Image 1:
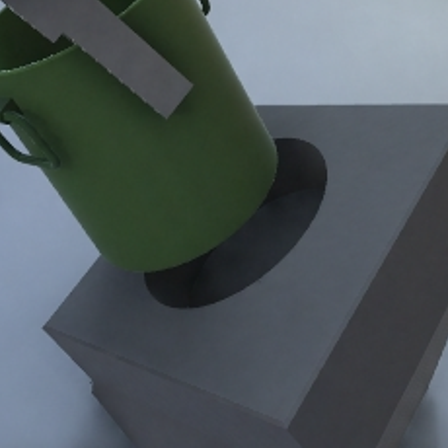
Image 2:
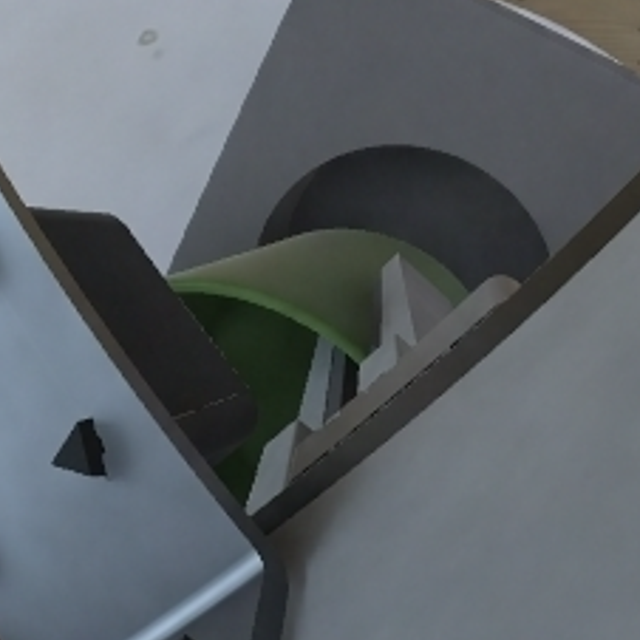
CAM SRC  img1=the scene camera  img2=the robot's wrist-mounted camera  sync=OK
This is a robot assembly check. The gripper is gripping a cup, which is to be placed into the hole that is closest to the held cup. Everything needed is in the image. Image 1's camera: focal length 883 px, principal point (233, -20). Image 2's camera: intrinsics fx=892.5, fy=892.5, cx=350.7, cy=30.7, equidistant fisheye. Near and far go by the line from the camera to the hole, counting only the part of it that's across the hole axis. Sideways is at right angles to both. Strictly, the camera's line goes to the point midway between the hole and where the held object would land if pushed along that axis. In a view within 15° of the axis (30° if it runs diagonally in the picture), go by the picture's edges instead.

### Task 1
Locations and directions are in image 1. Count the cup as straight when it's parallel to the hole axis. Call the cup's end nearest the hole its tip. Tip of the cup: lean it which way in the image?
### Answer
Right
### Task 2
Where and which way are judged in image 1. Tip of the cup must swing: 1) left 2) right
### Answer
2
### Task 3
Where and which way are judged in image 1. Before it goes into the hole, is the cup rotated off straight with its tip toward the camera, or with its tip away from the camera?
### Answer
It's rotated with its tip away from the camera.
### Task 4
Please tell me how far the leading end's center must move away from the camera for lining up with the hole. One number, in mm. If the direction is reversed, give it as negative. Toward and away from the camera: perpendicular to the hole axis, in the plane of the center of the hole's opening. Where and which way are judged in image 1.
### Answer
-21
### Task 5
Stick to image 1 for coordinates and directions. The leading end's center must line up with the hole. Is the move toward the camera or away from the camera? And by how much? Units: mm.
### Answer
21 mm toward
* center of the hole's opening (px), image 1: (233, 216)
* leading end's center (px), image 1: (186, 192)
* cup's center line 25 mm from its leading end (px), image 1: (155, 143)
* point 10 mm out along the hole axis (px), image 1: (217, 197)
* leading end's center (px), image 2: (346, 377)
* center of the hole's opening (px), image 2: (399, 298)
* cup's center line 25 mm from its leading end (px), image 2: (319, 405)
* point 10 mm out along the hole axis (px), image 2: (391, 311)
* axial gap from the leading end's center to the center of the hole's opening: 8 mm
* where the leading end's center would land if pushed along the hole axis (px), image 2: (354, 365)
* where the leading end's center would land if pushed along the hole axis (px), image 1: (198, 207)
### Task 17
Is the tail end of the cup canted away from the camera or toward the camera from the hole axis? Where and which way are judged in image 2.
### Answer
toward
